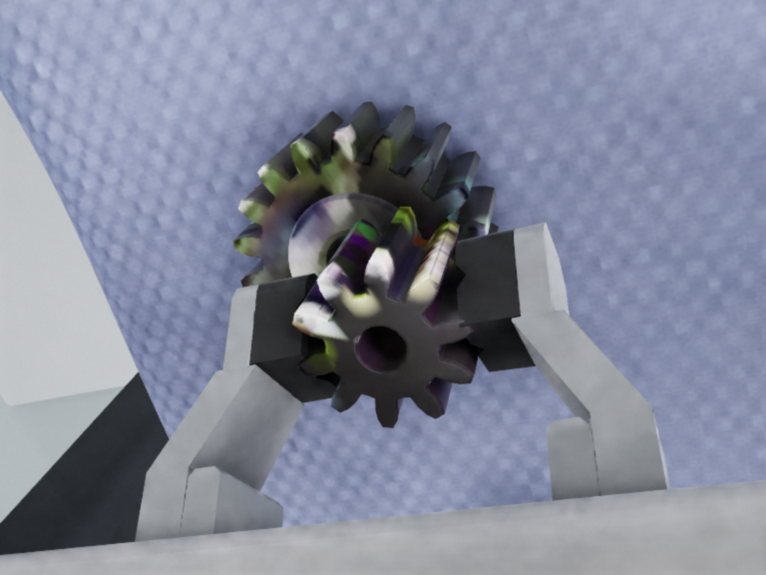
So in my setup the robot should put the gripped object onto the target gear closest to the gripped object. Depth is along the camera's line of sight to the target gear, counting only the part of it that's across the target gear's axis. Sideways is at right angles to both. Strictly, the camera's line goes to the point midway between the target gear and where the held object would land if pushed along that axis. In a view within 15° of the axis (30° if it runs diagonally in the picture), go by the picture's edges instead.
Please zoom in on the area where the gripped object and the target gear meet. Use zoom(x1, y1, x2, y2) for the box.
zoom(180, 90, 650, 560)
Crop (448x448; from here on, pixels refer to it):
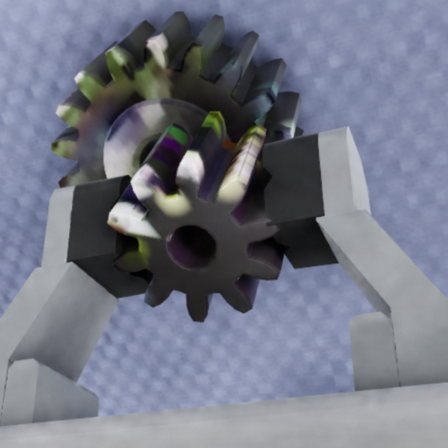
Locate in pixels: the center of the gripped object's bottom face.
(219, 184)
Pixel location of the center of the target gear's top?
(167, 167)
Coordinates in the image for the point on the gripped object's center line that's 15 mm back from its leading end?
(204, 219)
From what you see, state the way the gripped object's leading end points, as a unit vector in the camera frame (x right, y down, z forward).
[0.21, -0.42, 0.88]
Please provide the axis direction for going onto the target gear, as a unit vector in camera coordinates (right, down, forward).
[0.20, -0.43, 0.88]
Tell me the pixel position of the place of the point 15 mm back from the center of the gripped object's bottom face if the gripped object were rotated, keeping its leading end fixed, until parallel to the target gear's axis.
(204, 219)
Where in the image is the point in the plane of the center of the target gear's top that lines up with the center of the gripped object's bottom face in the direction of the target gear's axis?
(221, 178)
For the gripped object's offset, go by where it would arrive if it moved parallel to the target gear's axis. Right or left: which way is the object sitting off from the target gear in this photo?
right
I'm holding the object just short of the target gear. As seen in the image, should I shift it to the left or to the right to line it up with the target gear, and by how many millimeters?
To the left, 10.7 mm
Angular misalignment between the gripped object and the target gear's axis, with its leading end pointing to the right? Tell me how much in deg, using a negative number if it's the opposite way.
+1
